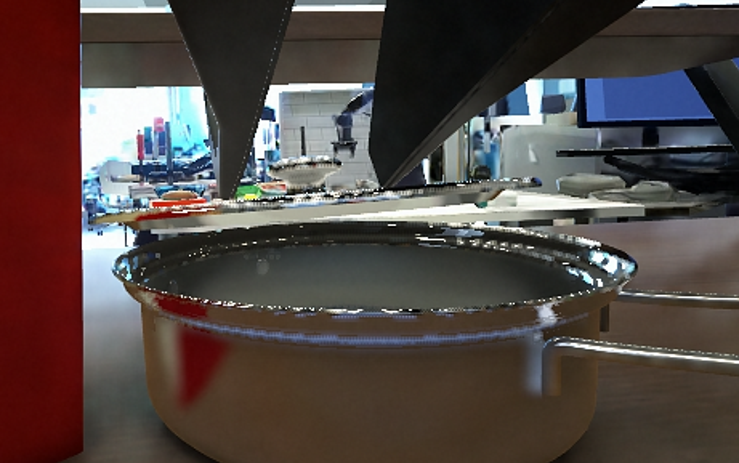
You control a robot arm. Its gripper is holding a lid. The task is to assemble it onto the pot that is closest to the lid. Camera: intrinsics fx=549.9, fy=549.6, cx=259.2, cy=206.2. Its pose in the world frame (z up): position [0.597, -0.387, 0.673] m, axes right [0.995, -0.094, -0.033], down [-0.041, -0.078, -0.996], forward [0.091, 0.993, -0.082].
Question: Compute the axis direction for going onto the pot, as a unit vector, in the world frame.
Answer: [0.00, 0.00, -1.00]
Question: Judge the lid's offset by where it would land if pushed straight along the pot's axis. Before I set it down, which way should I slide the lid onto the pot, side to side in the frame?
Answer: Right
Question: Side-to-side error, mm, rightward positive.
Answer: -10.0 mm
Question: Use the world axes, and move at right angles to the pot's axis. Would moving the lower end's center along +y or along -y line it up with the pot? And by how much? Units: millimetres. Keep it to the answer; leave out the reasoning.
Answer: 13.5 mm -y
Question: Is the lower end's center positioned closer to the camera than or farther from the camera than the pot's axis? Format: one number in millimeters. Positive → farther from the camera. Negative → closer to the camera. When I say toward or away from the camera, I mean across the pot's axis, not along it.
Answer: 11.6
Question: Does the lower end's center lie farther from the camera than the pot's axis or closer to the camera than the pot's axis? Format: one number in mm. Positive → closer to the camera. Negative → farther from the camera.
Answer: -11.6
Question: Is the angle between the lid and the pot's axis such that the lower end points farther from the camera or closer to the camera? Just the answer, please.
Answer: Closer
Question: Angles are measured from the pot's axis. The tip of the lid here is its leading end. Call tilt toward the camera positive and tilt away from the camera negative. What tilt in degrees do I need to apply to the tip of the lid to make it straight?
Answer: -4°
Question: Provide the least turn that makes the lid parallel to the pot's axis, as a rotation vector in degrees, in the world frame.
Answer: [5, 2, 0]
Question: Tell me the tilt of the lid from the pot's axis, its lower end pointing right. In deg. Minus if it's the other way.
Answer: 3
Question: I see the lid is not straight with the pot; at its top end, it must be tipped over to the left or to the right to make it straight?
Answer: It must be tipped to the right.
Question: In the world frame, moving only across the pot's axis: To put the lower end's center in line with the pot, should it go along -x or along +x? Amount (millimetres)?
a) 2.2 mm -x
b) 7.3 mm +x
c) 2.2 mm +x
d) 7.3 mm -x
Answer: b
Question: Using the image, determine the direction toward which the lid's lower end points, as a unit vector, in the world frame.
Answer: [0.04, -0.09, -1.00]
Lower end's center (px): (307, 214)
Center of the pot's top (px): (353, 247)
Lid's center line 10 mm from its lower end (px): (304, 171)
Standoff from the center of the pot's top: 6.2 mm
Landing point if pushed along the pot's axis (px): (308, 240)
